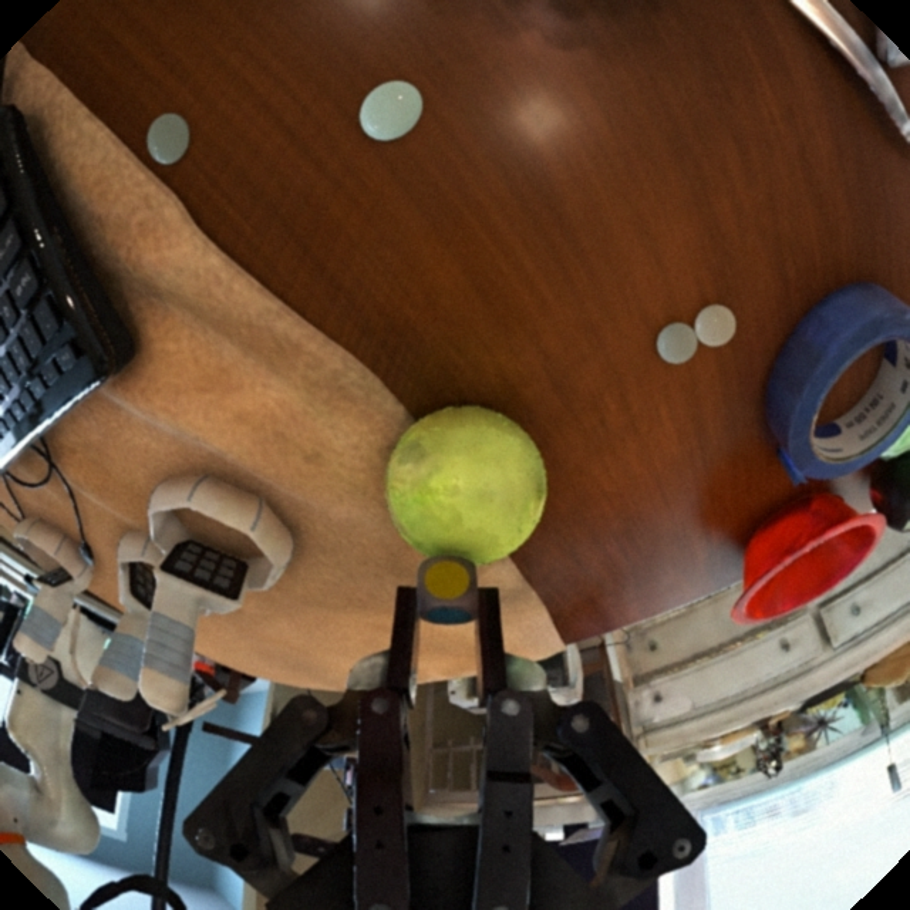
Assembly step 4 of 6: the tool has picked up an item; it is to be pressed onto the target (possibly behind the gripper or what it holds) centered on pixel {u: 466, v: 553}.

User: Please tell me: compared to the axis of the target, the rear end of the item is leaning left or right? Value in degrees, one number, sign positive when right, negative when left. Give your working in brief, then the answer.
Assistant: Leading end at (447, 567)
10 mm back along its center line: (447, 592)
If it were straight, that would be at (447, 591)
The difference has a component of 0.2 px right
At about 2.9 px/mm, that's 0.2 / 2.9 = 0.1 mm
Its rear end leans asin(0.1 / 10) = 1° that way, so its leading end points left
So: 1
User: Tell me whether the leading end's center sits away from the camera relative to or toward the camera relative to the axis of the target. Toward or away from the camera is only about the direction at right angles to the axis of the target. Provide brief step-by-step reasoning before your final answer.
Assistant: Leading end at (447, 567), target at (466, 553)
Gap along the axis ≈ 3.0 mm
Pushed straight on, it lands at (447, 560)
Its miss has a component of 6.4 px away from the camera
Scale that way ≈ 1.49 px/mm
Offset = 6.4 / 1.49 = 4.3 mm
So: Away
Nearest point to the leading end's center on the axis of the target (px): (466, 560)
